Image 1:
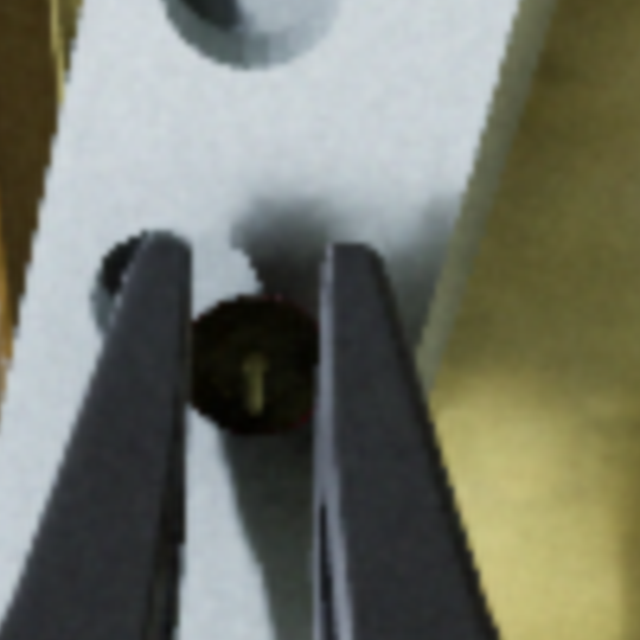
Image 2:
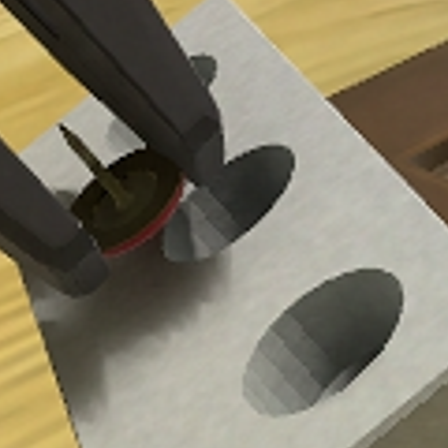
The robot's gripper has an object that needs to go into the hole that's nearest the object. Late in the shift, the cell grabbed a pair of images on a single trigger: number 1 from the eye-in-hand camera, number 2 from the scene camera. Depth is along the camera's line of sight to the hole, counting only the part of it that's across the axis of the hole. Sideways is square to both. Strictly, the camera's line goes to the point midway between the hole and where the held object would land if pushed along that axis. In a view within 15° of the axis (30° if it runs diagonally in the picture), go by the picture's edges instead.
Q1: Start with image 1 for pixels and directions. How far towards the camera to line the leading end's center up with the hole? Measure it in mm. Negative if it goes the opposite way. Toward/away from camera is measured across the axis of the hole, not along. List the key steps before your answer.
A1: Image 1: leading end at (254, 353), hole at (177, 304)
Image 2: leading end at (140, 219), hole at (227, 202)
Let g be the gap along the axis, d the offset away from image 1's camera, and s the offset to the right in image 1
s ≈ 5.7 mm
In image 1 it looks 3.1 mm out along the axis: 0.49 g + 0.87 d - 0.03 s = 3.1
In image 2 it looks 3.3 mm out along the axis: 0.91 g + 0.41 d - 0.05 s = 3.3
Solving: g = 3.0 mm, d = 2.1 mm
=> 2.1

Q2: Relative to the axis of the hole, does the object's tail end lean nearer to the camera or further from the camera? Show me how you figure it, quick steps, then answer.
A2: Leading end at (254, 353)
10 mm back along its center line: (254, 410)
If it were straight, that would be at (254, 429)
The difference has a component of 17.7 px nearer to the camera
At about 12.41 px/mm, that's 17.7 / 12.41 = 1.4 mm
Its tail end leans asin(1.4 / 10) = 8° that way, so its leading end points further from the camera
=> nearer

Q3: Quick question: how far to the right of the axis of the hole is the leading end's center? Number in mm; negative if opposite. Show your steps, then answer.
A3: Leading end at (254, 353), hole at (177, 304)
Gap along the axis ≈ 3.1 mm
Pushed straight in, it lands at (255, 331)
Its miss has a component of 78.9 px to the right
Scale that way ≈ 13.86 px/mm
Offset = 78.9 / 13.86 = 5.7 mm
=> 5.7
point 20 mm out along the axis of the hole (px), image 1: (165, 457)
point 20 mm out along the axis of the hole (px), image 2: (63, 10)
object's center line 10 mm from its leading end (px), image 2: (65, 130)
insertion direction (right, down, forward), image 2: [0.58, 0.69, 0.42]
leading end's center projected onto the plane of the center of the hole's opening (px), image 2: (165, 246)

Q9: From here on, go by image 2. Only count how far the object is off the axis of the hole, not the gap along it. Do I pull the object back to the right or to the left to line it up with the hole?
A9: right
